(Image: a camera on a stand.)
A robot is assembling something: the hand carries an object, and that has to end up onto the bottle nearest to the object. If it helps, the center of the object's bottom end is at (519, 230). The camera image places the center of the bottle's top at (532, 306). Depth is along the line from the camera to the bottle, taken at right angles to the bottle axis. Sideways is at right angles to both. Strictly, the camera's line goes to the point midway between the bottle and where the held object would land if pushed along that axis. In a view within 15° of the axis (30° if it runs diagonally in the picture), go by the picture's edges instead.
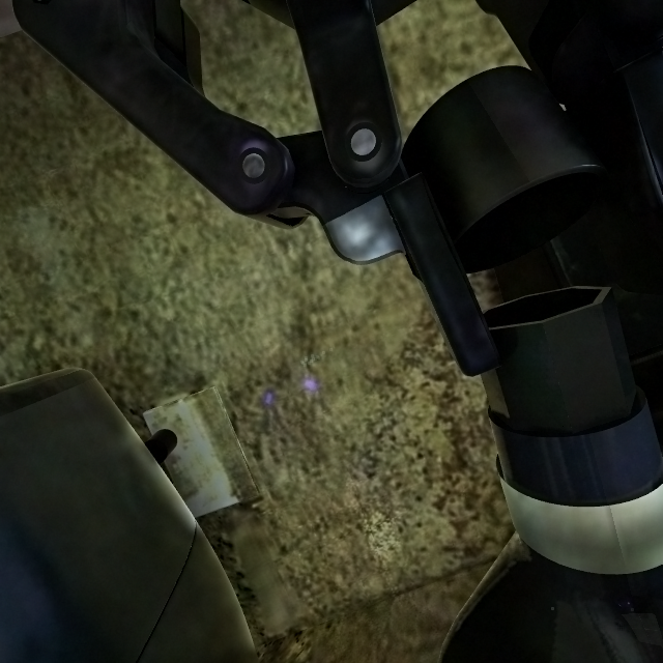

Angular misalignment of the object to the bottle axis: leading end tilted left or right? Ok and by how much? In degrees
right, 11.8°

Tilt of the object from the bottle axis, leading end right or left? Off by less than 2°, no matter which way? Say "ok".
right

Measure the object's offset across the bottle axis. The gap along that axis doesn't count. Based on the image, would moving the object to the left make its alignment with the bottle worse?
No

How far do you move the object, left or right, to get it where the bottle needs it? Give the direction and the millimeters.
1.3 mm left

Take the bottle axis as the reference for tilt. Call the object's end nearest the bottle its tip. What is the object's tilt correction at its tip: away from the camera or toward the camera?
The tip needs 24.2° away from the camera.

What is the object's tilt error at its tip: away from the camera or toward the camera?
The tip is off by 24.2° toward the camera.

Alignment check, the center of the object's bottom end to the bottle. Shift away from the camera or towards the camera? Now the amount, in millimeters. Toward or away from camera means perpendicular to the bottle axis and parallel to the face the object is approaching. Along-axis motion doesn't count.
towards, 1.2 mm

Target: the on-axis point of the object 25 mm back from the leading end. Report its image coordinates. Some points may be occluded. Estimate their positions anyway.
(466, 139)

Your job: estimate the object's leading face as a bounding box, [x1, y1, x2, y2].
[441, 166, 609, 275]

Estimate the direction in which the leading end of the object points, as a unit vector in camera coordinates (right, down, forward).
[0.30, 0.90, -0.33]

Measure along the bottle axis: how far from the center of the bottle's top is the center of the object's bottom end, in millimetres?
15.6 mm

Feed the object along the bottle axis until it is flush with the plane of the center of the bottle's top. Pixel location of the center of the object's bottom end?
(539, 304)

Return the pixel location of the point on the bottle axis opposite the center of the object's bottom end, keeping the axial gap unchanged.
(512, 232)

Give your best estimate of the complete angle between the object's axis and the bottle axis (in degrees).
26.7°
